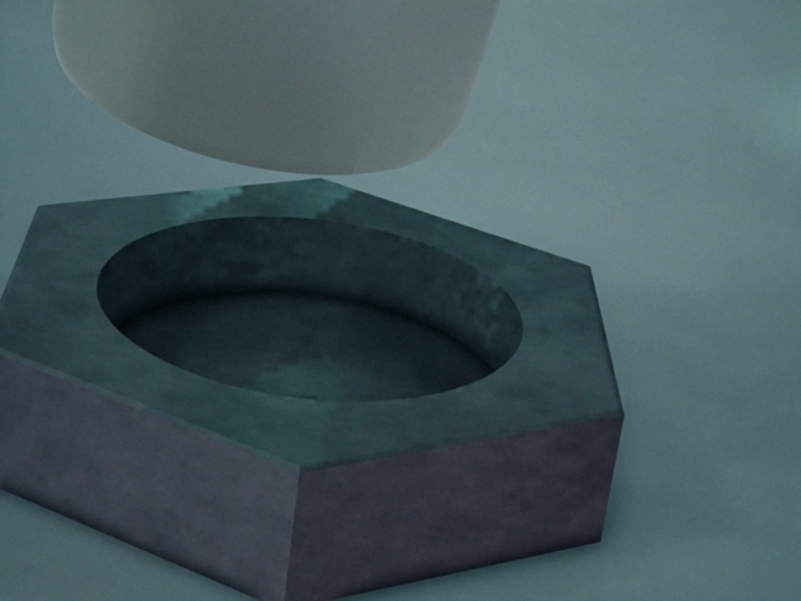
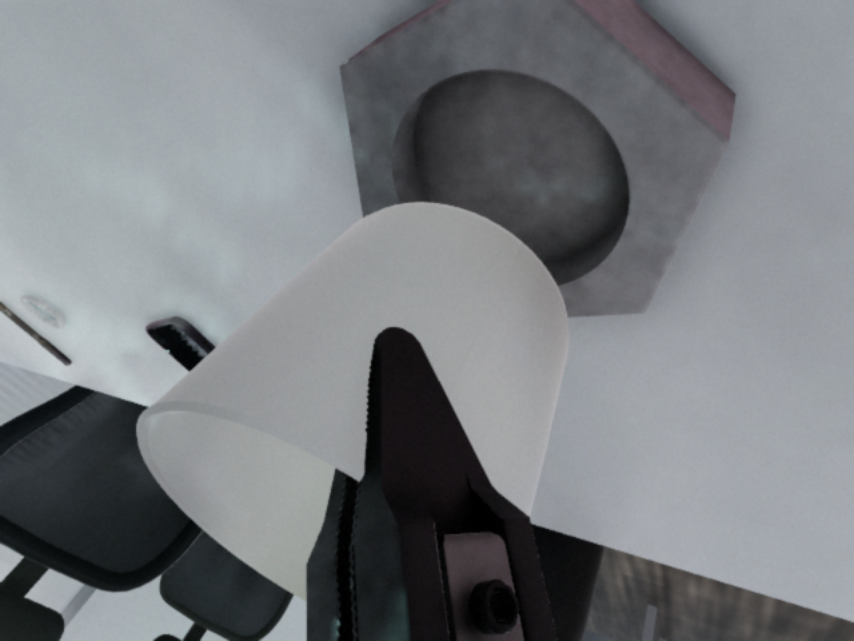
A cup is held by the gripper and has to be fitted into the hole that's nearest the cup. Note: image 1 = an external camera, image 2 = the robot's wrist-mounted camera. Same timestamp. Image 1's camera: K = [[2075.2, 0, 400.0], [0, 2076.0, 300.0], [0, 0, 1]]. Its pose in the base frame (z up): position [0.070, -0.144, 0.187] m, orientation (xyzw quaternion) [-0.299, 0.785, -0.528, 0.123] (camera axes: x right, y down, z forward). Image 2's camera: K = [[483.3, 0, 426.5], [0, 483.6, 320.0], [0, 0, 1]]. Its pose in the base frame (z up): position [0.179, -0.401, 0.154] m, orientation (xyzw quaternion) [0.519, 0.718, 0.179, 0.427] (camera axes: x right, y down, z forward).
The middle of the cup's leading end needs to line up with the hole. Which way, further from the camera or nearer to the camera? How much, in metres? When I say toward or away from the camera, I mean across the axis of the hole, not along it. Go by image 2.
0.0171 m nearer
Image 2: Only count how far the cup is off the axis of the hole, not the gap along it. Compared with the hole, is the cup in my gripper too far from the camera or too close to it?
It's too far from the camera.
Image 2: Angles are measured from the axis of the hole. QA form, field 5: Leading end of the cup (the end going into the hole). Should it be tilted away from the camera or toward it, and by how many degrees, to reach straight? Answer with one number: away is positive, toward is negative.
-9°
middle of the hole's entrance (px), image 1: (311, 300)
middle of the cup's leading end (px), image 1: (258, 77)
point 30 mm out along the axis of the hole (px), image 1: (329, 149)
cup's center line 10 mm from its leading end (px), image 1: (269, 27)
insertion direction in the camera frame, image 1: [-0.12, 0.90, 0.41]
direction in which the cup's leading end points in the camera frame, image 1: [-0.22, 0.84, 0.50]
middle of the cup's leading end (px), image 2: (445, 312)
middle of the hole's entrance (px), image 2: (499, 197)
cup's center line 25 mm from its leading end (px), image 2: (412, 367)
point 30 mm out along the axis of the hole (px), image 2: (464, 255)
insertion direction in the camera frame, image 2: [0.43, -0.70, 0.57]
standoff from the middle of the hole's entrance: 0.0385 m
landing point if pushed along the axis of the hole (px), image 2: (489, 237)
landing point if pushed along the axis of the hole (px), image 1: (239, 269)
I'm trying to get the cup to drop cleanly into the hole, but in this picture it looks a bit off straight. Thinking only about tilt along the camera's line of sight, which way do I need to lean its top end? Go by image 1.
Away from the camera
